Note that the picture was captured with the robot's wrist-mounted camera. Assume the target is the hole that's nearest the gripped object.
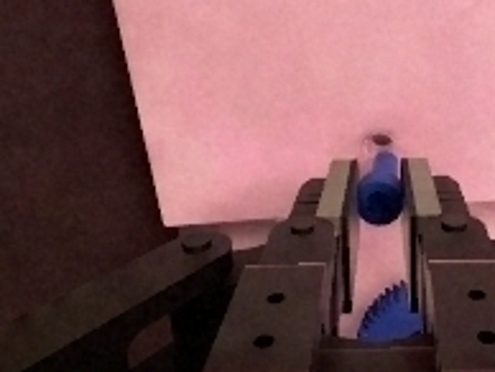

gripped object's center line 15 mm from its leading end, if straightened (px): [382, 183]
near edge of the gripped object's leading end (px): [388, 150]
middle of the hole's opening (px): [379, 146]
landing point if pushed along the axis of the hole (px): [388, 148]
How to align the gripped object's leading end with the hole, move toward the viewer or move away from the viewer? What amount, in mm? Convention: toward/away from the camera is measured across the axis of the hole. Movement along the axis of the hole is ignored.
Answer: 0.0 mm
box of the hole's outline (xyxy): [366, 134, 392, 159]
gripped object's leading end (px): [385, 162]
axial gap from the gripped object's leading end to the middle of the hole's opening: 12.2 mm
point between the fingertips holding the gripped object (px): [380, 204]
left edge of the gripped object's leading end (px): [372, 160]
